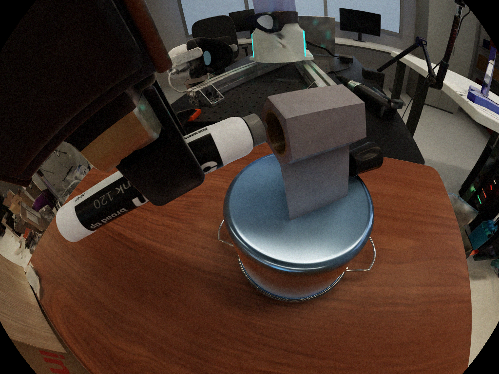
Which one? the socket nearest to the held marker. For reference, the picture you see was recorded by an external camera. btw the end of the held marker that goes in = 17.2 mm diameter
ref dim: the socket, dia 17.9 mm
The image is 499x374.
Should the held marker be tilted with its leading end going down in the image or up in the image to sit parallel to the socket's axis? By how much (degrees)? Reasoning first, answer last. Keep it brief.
Leading end at (267, 124)
50 mm back along its center line: (154, 175)
If it were straight, that would be at (151, 163)
The difference has a component of 12.0 px down in the image
At about 2.49 px/mm, that's 12.0 / 2.49 = 4.8 mm
Its rear end leans asin(4.8 / 50) = 6° that way, so its leading end points up in the image
Answer: Down, 6 deg

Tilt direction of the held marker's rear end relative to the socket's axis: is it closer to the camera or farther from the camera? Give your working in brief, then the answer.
If it were straight, the held marker would be seen about 72° from end-on
It's seen about 69° from end-on
Its rear end leans 72 - 69 = 3° closer to the camera, so its leading end points farther from the camera
Answer: Closer

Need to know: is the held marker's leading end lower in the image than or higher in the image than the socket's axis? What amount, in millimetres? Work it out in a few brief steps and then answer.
Leading end at (267, 124), socket at (275, 133)
Gap along the axis ≈ 1.0 mm
Pushed straight in, it lands at (269, 124)
Its miss has a component of 10.2 px up in the image
Scale that way ≈ 2.43 px/mm
Offset = 10.2 / 2.43 = 4.2 mm
Answer: Higher, 4.2 mm

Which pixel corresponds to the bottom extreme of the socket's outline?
(281, 154)

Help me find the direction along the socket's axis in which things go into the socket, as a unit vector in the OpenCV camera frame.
[0.94, -0.33, 0.13]

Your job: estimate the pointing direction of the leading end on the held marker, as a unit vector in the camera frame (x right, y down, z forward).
[0.89, -0.42, 0.15]

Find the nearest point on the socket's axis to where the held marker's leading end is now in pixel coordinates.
(272, 134)
